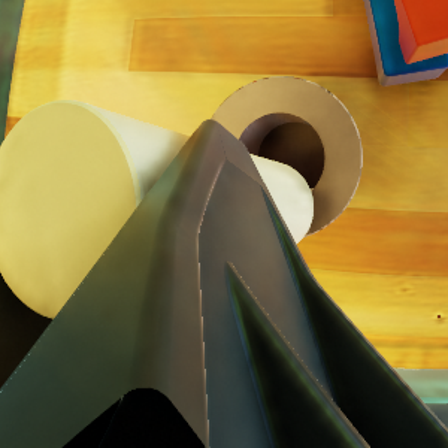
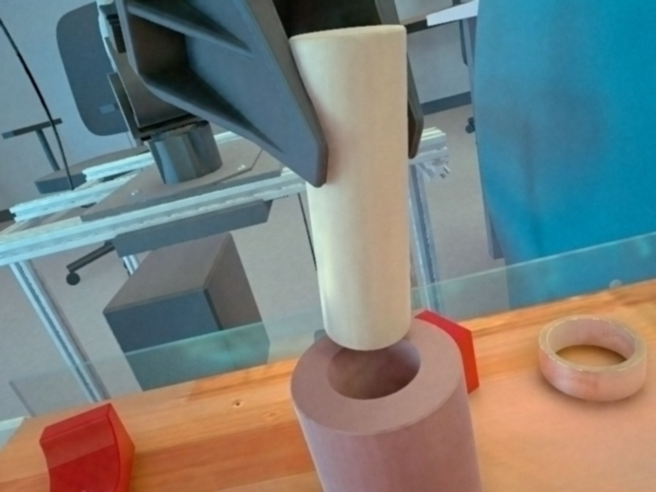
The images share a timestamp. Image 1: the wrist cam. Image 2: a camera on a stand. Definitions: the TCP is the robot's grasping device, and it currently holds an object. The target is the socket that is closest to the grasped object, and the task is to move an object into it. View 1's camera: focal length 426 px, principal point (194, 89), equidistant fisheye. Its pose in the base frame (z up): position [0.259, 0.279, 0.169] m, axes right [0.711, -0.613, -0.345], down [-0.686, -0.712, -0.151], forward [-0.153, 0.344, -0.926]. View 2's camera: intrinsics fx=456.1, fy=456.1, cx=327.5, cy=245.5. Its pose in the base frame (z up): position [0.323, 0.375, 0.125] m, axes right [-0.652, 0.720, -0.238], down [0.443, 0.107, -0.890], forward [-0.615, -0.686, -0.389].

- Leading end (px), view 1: (268, 208)
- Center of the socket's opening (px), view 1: (278, 158)
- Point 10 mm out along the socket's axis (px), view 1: (273, 158)
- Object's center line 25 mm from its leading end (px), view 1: (238, 209)
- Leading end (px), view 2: (366, 322)
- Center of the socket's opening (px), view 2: (372, 364)
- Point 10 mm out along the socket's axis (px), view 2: (366, 338)
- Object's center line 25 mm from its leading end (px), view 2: (362, 258)
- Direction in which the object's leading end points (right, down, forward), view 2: [0.10, 0.88, 0.47]
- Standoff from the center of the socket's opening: 5.3 mm
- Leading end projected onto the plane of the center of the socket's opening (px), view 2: (370, 335)
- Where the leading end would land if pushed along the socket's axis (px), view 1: (271, 206)

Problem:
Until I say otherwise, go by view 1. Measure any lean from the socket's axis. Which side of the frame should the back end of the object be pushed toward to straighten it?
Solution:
Right

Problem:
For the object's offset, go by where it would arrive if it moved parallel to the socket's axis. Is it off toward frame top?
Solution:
No

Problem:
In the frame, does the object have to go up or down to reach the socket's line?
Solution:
It has to go up in the frame.

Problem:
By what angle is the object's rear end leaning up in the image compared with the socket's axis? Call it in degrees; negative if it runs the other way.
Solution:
6
